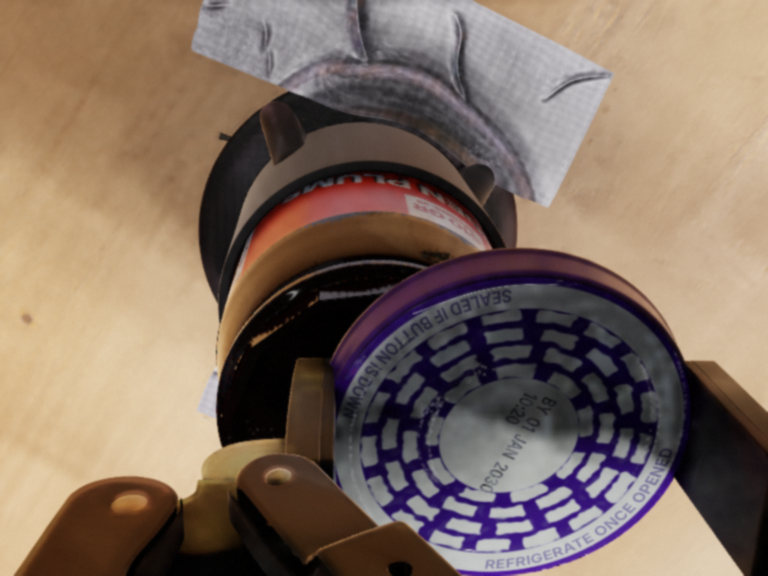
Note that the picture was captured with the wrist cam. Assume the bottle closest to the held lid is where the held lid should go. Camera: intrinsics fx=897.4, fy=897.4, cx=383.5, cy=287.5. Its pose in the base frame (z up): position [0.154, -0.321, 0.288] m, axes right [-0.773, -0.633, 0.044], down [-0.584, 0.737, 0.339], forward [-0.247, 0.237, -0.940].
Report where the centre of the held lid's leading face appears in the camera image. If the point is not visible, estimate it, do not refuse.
[501, 411]
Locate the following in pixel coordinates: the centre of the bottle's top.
[378, 437]
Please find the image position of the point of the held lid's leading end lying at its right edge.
[682, 376]
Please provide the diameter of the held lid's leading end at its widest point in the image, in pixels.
367 px
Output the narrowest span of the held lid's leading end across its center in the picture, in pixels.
297 px
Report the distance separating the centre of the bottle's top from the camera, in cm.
17.6 cm
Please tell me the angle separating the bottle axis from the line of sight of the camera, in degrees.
29 degrees
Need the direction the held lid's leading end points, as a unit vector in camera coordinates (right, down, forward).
[-0.06, -0.46, 0.89]
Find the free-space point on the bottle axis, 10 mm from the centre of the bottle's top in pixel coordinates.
[380, 464]
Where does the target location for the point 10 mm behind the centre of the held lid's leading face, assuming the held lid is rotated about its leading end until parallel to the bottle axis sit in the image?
[511, 438]
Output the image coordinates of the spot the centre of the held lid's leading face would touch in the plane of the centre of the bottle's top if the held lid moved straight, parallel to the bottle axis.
[496, 396]
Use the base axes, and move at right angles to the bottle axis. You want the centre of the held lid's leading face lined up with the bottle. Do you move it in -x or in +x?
+x
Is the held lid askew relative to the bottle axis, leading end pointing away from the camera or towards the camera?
towards
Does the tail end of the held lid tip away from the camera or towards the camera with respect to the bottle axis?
away
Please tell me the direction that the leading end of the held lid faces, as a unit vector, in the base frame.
[0.09, -0.09, -0.99]
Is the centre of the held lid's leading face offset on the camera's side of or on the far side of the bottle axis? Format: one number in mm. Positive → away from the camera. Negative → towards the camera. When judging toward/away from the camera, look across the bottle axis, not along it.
-3
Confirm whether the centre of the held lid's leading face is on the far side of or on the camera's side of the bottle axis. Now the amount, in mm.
camera's side, 3 mm
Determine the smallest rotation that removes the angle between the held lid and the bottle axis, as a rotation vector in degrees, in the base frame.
[5, 5, 0]
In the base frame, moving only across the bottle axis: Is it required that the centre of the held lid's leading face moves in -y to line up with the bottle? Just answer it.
no
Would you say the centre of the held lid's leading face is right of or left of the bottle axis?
right
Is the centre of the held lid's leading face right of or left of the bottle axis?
right
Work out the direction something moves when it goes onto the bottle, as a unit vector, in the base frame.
[0.00, 0.00, -1.00]
